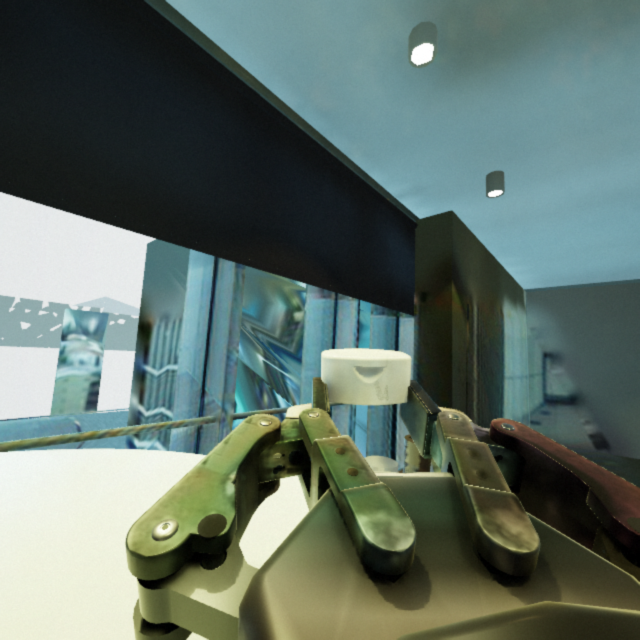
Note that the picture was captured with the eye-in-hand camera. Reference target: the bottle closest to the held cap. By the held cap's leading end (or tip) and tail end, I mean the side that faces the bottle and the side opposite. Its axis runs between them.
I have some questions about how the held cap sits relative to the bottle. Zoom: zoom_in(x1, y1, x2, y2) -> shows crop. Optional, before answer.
zoom_in(280, 340, 450, 510)
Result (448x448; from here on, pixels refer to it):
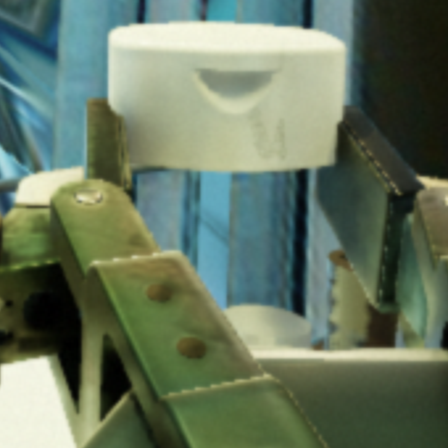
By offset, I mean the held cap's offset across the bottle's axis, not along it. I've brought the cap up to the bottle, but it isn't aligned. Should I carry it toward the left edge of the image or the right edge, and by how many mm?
The right edge, 9.0 mm
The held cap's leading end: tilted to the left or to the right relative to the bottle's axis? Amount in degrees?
Left, 1°
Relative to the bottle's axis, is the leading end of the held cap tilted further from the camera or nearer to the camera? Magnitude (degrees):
Further, 10°
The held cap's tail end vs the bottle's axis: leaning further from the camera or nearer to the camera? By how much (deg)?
Nearer, 10°
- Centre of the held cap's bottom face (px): (221, 147)
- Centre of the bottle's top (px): (264, 319)
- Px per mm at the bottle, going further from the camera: 1.7
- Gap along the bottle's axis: 32.4 mm
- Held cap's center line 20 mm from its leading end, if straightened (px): (223, 48)
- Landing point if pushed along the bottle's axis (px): (218, 315)
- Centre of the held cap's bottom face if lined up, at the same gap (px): (266, 150)
